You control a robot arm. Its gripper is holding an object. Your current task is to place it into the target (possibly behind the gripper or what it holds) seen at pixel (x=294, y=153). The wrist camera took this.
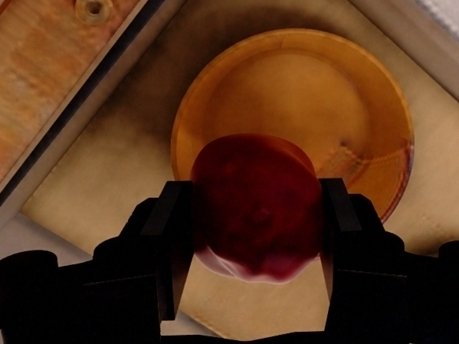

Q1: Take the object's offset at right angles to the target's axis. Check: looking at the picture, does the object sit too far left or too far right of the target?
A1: Too far left
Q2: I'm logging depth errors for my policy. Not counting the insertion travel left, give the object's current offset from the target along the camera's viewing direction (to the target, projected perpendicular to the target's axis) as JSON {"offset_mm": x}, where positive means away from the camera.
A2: {"offset_mm": 6.8}
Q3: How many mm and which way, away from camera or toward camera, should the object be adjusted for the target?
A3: 6.8 mm toward the camera.
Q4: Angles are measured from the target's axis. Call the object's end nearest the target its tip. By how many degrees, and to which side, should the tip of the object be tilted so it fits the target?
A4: 5° to the right
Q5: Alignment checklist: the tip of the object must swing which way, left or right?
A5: right
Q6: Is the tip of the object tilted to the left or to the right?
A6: The tip is tilted to the left.
